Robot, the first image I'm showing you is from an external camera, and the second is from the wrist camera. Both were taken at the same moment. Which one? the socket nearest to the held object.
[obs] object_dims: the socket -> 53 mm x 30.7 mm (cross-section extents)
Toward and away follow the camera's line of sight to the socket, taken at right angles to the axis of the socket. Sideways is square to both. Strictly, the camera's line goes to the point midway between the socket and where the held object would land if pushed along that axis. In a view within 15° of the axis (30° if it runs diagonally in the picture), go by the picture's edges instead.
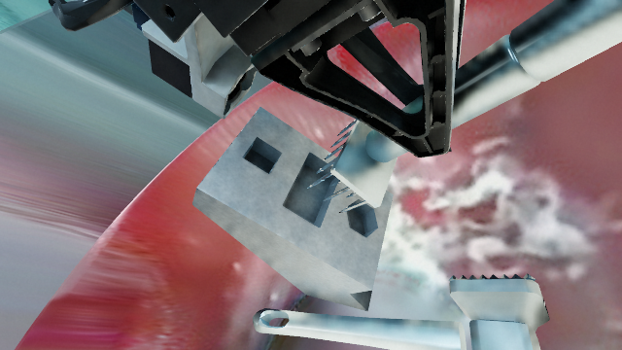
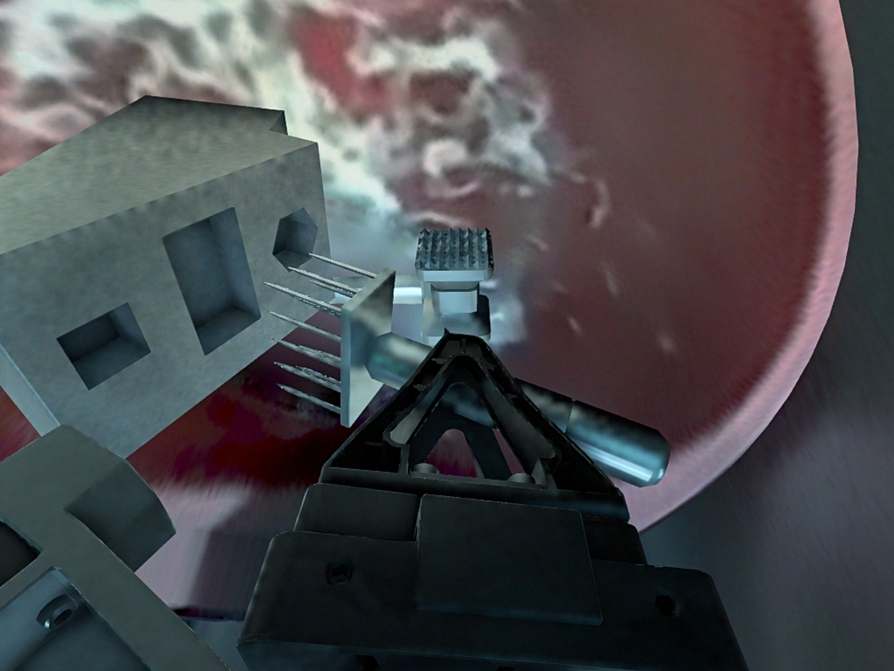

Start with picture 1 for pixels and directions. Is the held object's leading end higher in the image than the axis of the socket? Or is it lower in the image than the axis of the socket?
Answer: Lower
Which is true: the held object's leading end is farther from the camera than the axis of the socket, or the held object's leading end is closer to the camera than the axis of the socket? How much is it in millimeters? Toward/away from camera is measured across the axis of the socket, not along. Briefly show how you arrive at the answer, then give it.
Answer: Picture 1: leading end at [338, 172], socket at [314, 187]
Picture 2: leading end at [292, 320], socket at [219, 283]
Let g be the gap along the axis, d the offset away from picture 1's camera, and s the offset downward in picture 1
s ≈ 2.6 mm
In picture 1 it looks 17.4 mm out along the axis: 0.6 g + 0.8 d - 0.01 s = 17.4
In picture 2 it looks 27.4 mm out along the axis: 0.7 g - 0.32 d + 0.64 s = 27.4
Solving: g = 34.8 mm, d = -4.3 mm
Answer: Closer, 4.3 mm
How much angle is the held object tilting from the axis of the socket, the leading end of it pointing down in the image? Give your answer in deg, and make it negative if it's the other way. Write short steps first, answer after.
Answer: Leading end at [338, 172]
50 mm back along its center line: [397, 136]
If it were straight, that would be at [391, 125]
The difference has a component of 11.1 px down in the image
At about 2.1 px/mm, that's 11.1 / 2.1 = 5.3 mm
Its tail end leans asin(5.3 / 50) = 6° that way, so its leading end points up in the image
Answer: -6
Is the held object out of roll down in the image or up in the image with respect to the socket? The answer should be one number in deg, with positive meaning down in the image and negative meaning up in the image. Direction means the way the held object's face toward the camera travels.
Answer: -3
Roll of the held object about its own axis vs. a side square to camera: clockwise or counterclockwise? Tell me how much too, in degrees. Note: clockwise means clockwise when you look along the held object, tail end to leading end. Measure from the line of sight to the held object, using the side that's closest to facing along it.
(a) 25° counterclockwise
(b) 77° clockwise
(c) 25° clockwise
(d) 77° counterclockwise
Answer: a
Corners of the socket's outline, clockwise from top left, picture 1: [309, 151], [341, 172], [319, 228], [281, 205]
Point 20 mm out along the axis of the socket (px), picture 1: [327, 175]
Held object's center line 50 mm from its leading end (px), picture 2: [412, 367]
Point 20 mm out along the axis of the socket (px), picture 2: [257, 299]
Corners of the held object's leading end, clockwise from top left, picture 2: [263, 282], [309, 252], [313, 350], [276, 385]
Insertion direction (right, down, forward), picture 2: [-0.89, -0.33, 0.31]
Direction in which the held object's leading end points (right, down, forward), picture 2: [-0.92, -0.33, 0.21]
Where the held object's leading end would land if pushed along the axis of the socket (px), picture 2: [224, 292]
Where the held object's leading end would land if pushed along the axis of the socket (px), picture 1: [313, 193]
